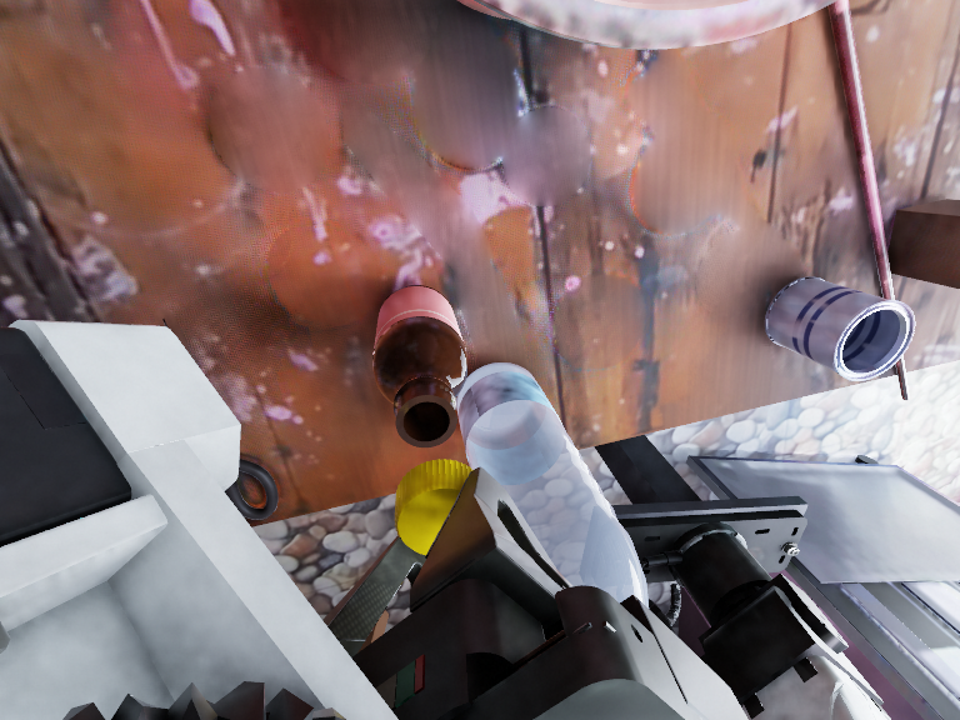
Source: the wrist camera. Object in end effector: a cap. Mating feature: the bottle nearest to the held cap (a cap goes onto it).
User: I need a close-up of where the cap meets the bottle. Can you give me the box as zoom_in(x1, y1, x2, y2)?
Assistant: zoom_in(300, 280, 550, 530)
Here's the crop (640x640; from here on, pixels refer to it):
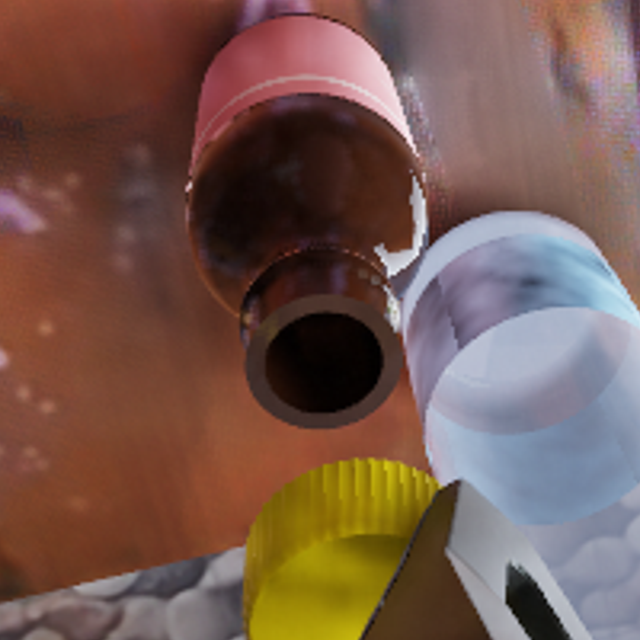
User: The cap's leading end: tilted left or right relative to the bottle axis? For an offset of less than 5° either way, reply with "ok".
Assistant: ok
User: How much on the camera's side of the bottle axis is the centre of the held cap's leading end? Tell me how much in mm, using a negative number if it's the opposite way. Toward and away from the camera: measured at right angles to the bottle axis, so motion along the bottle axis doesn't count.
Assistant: -10.2
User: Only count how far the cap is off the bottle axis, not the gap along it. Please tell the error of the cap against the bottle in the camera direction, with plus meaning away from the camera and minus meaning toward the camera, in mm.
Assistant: +10.2 mm
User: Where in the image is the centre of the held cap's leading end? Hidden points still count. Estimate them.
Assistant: [359, 551]
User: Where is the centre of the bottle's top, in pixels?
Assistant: [324, 363]
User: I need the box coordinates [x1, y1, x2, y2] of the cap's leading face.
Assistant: [245, 457, 469, 637]
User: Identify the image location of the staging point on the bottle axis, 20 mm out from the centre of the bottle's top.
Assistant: [331, 435]
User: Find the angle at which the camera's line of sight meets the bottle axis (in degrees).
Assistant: 31°
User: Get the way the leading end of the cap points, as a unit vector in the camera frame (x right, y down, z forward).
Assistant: [-0.13, -0.40, 0.91]
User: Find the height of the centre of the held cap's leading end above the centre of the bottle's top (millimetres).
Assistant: 33.5 mm
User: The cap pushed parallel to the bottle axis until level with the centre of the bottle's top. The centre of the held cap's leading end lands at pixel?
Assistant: [343, 415]
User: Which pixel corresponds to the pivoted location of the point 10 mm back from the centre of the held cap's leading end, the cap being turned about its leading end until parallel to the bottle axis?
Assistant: [365, 602]
